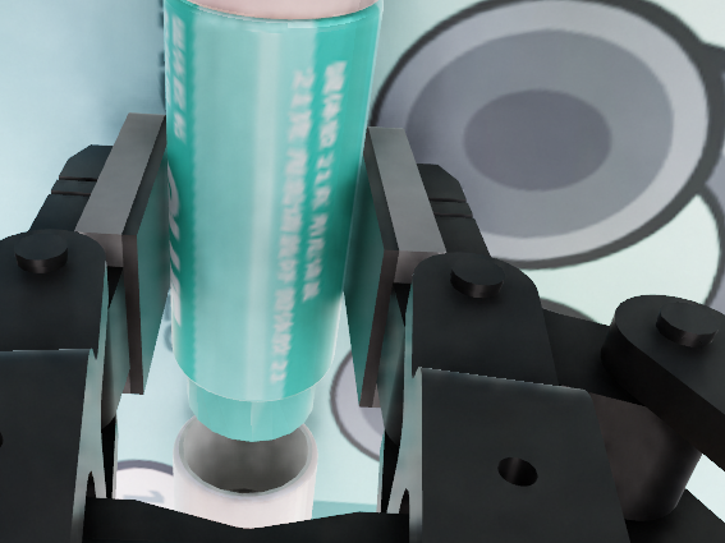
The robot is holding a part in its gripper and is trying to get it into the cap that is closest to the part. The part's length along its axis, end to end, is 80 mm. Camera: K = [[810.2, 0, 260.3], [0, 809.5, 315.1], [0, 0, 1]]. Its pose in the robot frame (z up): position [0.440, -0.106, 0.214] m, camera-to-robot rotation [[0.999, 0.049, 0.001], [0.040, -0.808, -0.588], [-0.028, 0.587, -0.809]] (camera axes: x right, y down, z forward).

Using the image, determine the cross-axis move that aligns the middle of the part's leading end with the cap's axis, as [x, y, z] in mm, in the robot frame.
[-0.5, -0.1, -2.4]
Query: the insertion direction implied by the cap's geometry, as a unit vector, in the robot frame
[0.00, -1.00, 0.02]
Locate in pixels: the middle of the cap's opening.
(246, 446)
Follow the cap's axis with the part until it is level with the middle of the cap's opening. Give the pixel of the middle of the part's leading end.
(248, 456)
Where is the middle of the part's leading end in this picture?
(250, 394)
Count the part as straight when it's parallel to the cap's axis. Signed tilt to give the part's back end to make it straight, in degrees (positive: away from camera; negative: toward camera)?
+4°
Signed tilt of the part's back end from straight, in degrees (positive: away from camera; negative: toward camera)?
-4°
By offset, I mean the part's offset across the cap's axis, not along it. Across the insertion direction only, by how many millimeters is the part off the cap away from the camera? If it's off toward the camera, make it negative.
-2.4 mm
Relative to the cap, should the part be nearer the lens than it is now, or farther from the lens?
Farther
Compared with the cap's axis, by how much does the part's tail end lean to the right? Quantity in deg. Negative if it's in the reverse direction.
1
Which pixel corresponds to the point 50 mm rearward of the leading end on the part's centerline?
(267, 111)
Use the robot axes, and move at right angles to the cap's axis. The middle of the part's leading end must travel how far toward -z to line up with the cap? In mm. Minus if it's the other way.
2.4
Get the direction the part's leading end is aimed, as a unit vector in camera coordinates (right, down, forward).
[-0.05, 0.78, 0.62]
